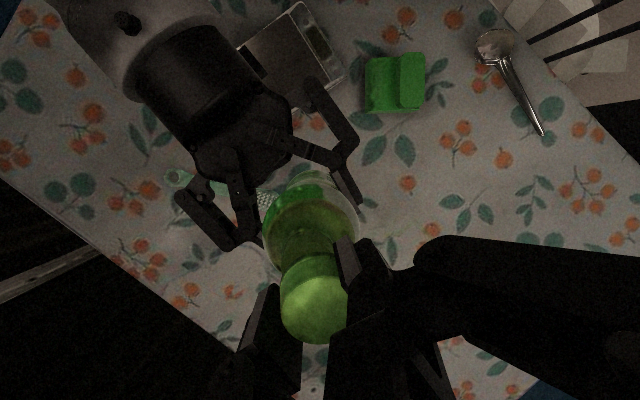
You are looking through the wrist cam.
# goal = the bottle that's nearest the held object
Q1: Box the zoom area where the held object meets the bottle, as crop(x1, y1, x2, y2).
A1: crop(270, 230, 390, 350)
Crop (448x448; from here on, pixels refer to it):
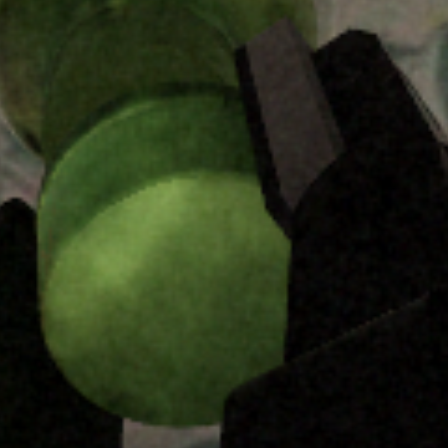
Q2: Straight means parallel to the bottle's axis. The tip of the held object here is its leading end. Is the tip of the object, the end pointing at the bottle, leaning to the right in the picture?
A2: No
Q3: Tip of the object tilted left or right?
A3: Left
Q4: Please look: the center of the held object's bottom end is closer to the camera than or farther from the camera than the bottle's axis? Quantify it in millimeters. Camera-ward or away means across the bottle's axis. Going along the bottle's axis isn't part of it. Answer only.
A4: 0.6 mm closer
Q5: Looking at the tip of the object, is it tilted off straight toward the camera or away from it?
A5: Toward
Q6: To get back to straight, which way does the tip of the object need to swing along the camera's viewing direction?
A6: Away from the camera
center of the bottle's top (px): [143, 141]
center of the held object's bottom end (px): [179, 203]
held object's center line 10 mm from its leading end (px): [190, 263]
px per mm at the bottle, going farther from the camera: 7.7
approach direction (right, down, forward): [0.00, -0.17, 0.99]
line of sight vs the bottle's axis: 22.4 deg
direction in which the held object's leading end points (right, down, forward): [-0.12, -0.34, 0.93]
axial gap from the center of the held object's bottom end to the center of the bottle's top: 18.3 mm
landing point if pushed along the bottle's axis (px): [180, 138]
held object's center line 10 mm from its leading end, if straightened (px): [178, 248]
